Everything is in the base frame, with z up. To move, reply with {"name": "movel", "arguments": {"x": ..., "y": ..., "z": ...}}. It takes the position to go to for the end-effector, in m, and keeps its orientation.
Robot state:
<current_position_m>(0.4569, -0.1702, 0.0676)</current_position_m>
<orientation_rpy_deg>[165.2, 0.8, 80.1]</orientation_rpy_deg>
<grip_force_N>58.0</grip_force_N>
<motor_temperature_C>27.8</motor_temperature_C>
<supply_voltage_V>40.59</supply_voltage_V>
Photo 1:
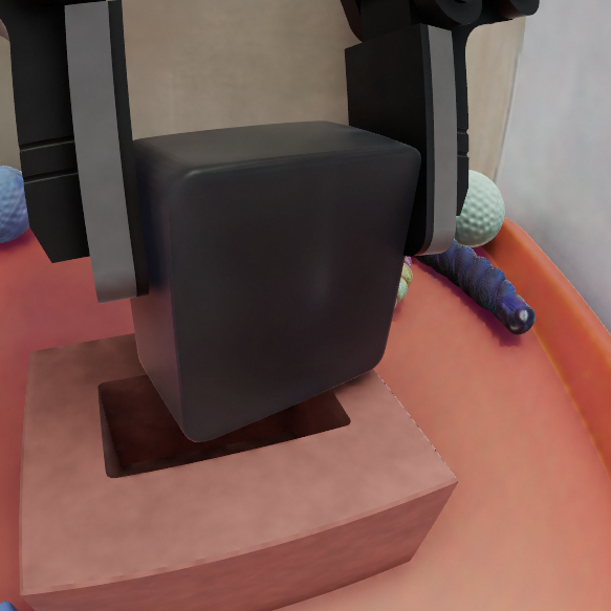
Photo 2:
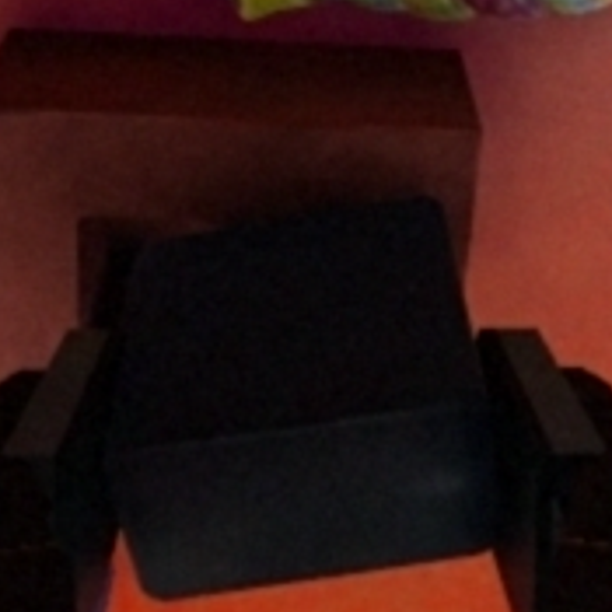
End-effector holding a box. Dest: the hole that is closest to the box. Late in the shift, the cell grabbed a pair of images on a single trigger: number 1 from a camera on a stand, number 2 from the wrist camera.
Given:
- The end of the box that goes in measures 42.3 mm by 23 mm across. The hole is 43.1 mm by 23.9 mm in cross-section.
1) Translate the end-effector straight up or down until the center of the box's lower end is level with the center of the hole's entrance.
{"name": "movel", "arguments": {"x": 0.4569, "y": -0.1702, "z": 0.0651}}
